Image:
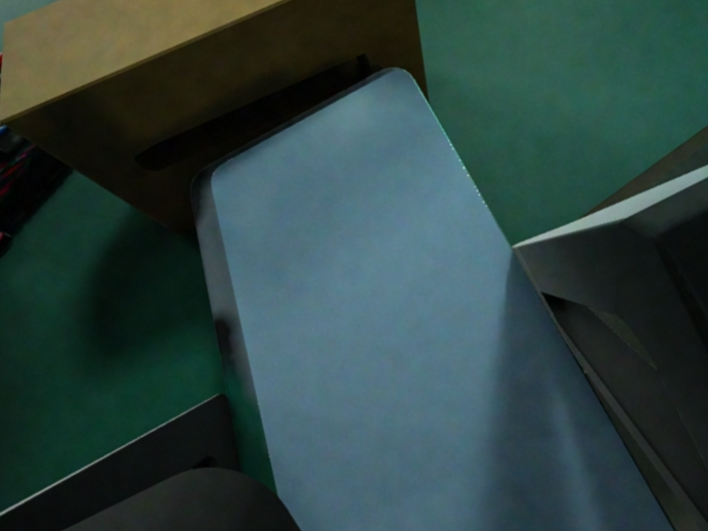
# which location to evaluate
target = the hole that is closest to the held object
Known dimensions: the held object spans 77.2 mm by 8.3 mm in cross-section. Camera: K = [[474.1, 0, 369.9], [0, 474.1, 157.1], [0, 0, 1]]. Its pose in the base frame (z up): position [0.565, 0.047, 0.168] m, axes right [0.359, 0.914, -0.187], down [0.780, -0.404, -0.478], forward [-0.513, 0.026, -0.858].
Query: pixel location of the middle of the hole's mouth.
(255, 114)
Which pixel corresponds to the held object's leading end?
(294, 123)
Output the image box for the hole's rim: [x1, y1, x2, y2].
[135, 57, 369, 168]
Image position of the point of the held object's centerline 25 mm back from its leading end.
(318, 187)
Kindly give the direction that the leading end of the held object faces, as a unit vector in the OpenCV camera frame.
[-0.35, -0.77, 0.53]
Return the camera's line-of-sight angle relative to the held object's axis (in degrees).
51
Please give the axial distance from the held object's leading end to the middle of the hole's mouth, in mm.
10.5
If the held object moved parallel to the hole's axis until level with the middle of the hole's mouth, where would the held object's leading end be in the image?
(285, 99)
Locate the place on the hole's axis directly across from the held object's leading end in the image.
(263, 139)
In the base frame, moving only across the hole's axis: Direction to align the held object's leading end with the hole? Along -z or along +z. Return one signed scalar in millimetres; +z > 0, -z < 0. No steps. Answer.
-1.3
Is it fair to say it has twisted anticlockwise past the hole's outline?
Yes
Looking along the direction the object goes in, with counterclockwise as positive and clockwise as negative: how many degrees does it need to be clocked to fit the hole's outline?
-8°
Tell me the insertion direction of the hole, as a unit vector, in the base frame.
[-1.00, 0.00, 0.00]
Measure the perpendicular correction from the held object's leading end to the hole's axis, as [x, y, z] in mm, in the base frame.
[0.0, -11.1, -1.3]
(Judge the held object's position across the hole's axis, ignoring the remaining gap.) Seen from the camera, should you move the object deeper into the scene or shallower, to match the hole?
Deeper
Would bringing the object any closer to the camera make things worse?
Yes
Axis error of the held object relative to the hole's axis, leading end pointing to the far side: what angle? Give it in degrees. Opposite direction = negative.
1
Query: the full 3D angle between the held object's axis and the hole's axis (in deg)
1
